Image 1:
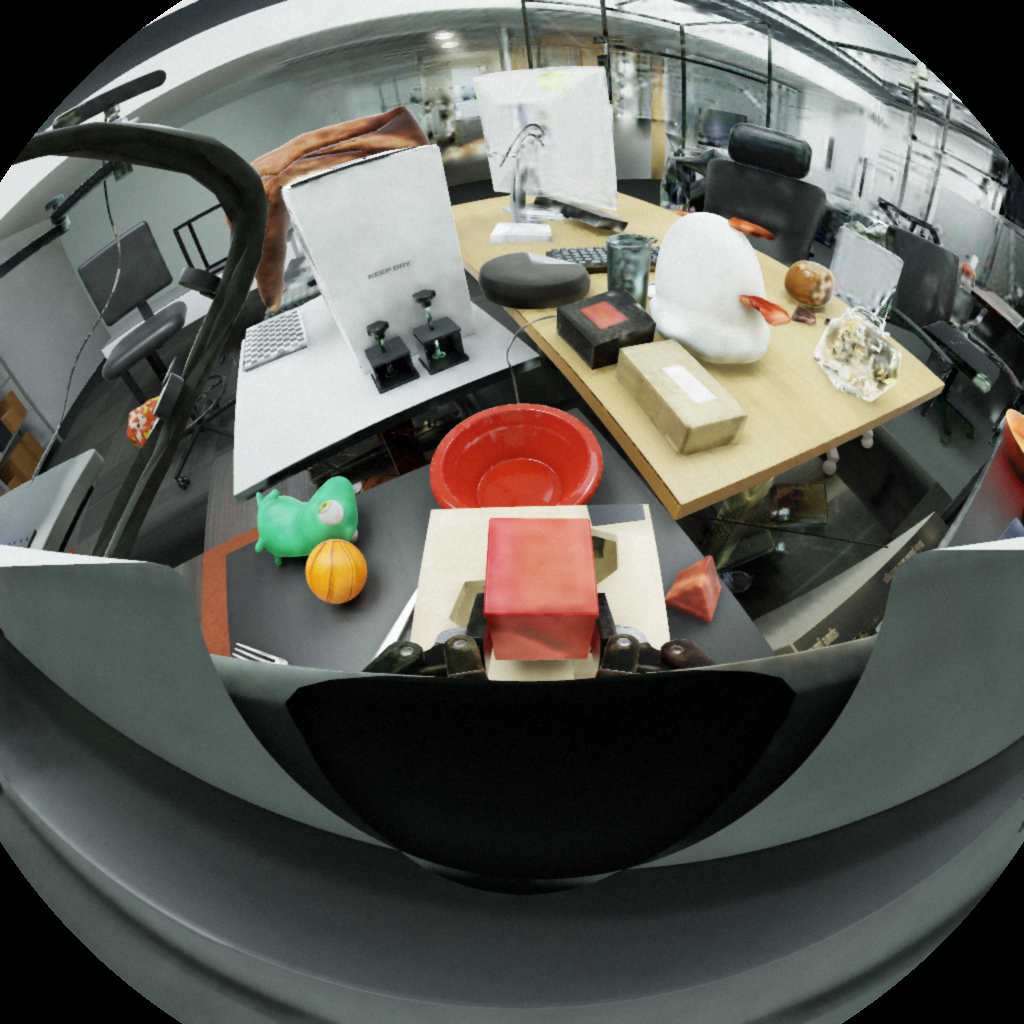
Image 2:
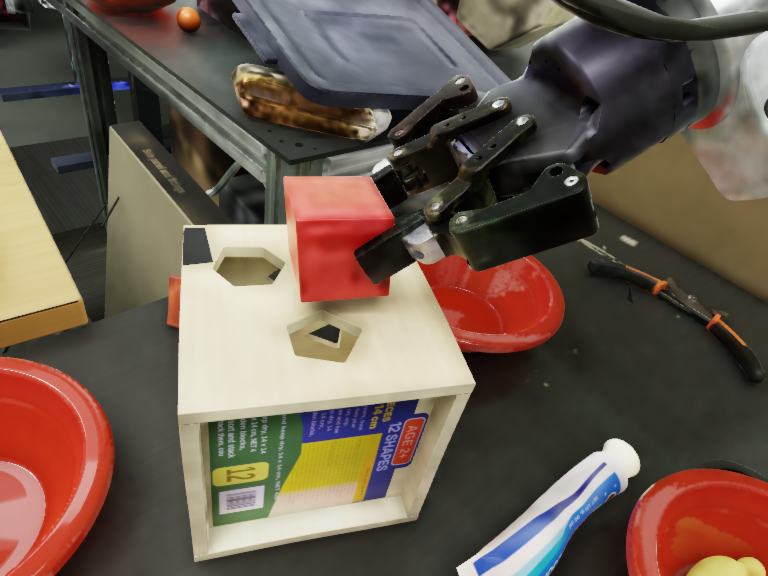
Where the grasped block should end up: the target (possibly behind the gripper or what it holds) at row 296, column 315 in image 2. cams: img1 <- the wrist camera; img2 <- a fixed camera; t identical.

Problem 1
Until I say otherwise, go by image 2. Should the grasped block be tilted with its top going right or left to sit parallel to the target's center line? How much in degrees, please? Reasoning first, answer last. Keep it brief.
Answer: Leading end at (337, 272)
30 mm back along its center line: (342, 226)
If it were straight, that would be at (343, 226)
The difference has a component of 1.4 px left
At about 1.97 px/mm, that's 1.4 / 1.97 = 0.7 mm
Its top leans asin(0.7 / 30) = 1° that way, so its leading end points right
So: 1° right

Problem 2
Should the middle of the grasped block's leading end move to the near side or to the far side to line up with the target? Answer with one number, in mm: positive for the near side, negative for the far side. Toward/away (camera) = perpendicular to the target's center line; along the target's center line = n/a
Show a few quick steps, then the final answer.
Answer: Image 2: leading end at (337, 272), target at (315, 296)
Image 1: leading end at (540, 616), target at (538, 608)
Let g be the gap along the axis, d the offset away from image 2's camera, and s the offset to the right in image 2
s ≈ 10.2 mm
In image 2 it looks 14.0 mm out along the axis: 0.76 g + 0.65 d - 0.01 s = 14.0
In image 1 it looks 0.7 mm across the axis (right is positive): 0.94 d - 0.35 s = 0.7
Solving: g = 14.7 mm, d = 4.5 mm
So: 4.5

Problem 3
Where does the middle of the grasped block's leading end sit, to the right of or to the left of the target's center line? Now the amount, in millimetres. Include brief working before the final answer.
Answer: Leading end at (337, 272), target at (315, 296)
Gap along the axis ≈ 14.6 mm
Pushed straight on, it lands at (334, 293)
Its miss has a component of 18.4 px right
Scale that way ≈ 1.8 px/mm
Offset = 18.4 / 1.8 = 10.2 mm
So: 10.2 mm right

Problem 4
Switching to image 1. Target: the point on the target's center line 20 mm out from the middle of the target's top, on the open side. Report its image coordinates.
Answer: (536, 592)

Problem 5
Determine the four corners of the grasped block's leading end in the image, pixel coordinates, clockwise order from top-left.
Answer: (498, 577), (582, 574), (588, 659), (494, 661)

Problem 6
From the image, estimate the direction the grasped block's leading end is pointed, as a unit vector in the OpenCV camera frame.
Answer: [0.09, 0.61, 0.79]

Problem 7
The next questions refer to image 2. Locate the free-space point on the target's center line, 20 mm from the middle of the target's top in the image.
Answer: (318, 267)

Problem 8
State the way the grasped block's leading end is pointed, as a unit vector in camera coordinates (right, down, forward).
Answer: [-0.14, 0.76, 0.63]

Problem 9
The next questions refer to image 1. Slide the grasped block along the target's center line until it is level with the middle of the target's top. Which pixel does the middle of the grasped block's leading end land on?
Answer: (541, 626)
